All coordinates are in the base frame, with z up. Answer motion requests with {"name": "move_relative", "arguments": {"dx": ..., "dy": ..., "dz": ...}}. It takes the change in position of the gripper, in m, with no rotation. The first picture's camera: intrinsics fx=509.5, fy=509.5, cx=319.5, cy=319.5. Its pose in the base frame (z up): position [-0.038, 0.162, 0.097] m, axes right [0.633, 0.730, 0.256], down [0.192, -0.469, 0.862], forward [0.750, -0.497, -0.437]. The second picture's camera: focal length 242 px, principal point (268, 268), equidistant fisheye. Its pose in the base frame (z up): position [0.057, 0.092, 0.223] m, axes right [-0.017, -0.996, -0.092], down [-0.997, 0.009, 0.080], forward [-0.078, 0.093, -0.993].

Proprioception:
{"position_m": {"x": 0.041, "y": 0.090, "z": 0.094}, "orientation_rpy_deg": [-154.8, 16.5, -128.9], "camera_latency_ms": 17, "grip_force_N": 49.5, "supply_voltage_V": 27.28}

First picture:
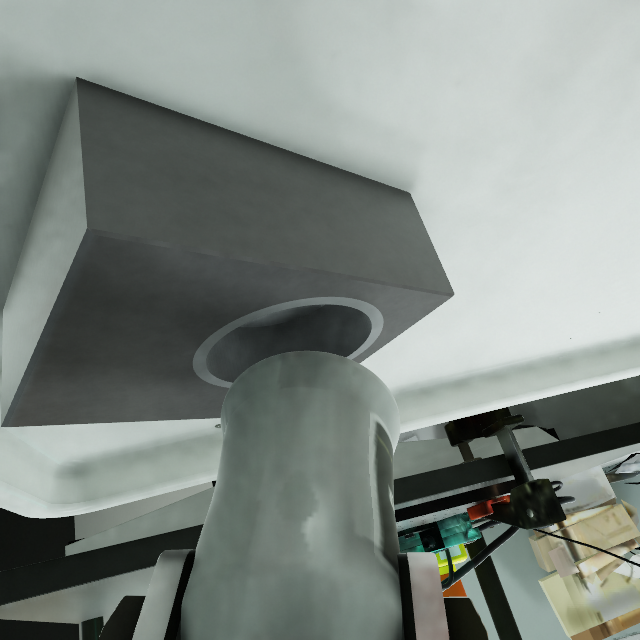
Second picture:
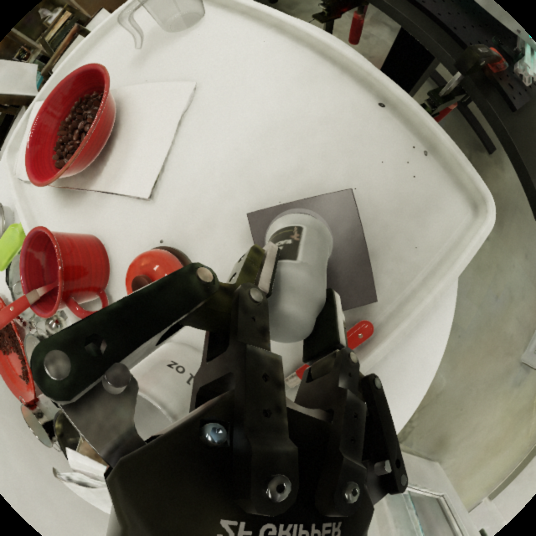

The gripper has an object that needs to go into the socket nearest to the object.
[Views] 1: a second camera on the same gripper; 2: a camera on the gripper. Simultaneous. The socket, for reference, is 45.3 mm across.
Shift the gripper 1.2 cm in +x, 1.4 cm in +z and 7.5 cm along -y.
{"name": "move_relative", "arguments": {"dx": 0.012, "dy": -0.075, "dz": 0.014}}
